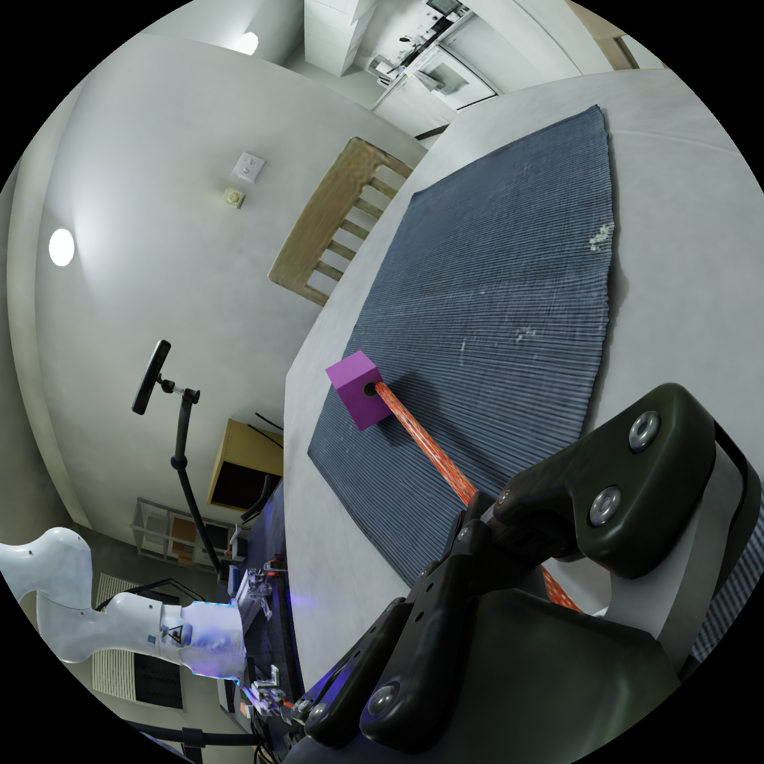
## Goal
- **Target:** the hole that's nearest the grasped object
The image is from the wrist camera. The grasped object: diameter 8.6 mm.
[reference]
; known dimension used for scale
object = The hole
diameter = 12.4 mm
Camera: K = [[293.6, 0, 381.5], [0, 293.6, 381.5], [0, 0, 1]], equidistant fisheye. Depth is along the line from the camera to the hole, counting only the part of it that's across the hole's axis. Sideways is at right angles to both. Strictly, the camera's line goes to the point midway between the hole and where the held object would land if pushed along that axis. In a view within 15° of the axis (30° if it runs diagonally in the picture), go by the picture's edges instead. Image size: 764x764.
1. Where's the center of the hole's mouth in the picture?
[371, 389]
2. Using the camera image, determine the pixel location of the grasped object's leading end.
[379, 386]
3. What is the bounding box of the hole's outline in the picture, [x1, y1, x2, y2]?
[363, 382, 378, 396]
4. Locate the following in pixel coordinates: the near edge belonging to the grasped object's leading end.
[377, 383]
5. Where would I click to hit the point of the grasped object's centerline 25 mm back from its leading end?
[391, 400]
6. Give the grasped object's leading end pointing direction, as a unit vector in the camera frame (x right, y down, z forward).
[-0.34, -0.39, 0.86]
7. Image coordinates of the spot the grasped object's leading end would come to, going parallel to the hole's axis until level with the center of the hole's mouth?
[379, 385]
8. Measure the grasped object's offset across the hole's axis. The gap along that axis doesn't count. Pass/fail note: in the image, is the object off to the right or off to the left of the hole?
Off to the right
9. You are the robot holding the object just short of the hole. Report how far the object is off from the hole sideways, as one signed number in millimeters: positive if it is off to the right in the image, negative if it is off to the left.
+6.6 mm
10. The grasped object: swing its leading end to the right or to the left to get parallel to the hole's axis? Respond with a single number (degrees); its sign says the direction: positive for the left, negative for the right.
1
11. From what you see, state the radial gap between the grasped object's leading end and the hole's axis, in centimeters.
0.69
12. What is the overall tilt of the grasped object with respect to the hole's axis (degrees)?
1
